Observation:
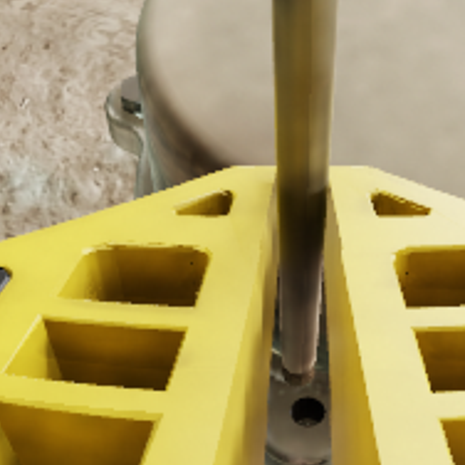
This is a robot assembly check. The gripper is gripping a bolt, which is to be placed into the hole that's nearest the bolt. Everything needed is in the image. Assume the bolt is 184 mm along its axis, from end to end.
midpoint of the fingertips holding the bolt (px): [301, 201]
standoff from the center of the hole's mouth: 8.2 mm
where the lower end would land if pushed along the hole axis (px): [298, 393]
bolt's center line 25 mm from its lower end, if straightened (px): [298, 297]

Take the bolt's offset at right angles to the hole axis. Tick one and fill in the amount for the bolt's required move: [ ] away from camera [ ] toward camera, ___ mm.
Toward camera, 3.7 mm
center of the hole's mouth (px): [307, 411]
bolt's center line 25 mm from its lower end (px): [299, 319]
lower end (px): [298, 373]

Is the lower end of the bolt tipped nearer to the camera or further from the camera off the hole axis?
further

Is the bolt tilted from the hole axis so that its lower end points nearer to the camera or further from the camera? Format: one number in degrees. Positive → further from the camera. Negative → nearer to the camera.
8

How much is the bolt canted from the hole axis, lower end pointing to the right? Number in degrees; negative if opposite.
0
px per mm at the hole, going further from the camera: 5.1

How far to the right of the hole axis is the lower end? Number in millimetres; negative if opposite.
-1.7

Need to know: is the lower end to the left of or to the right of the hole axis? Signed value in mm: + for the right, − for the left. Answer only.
-1.7
